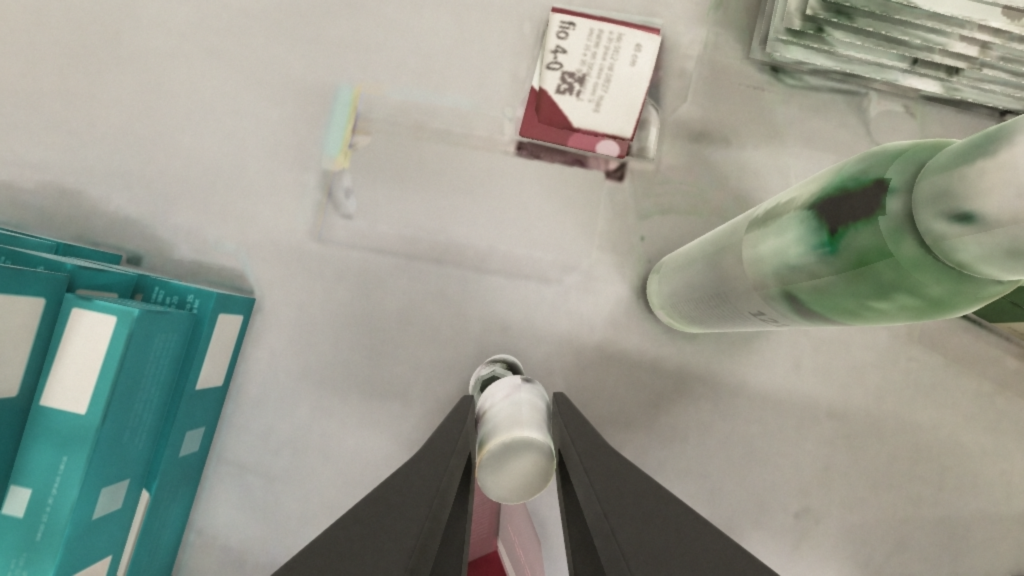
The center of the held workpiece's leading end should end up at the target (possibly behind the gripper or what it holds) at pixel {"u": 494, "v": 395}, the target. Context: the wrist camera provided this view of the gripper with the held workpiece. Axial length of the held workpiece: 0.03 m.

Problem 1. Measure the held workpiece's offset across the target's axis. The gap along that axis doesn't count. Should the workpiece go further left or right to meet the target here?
left

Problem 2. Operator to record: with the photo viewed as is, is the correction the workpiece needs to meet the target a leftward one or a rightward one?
Leftward

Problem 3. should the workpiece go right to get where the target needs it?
no

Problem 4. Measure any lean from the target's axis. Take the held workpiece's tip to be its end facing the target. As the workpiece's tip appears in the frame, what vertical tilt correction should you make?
Tip tilted down
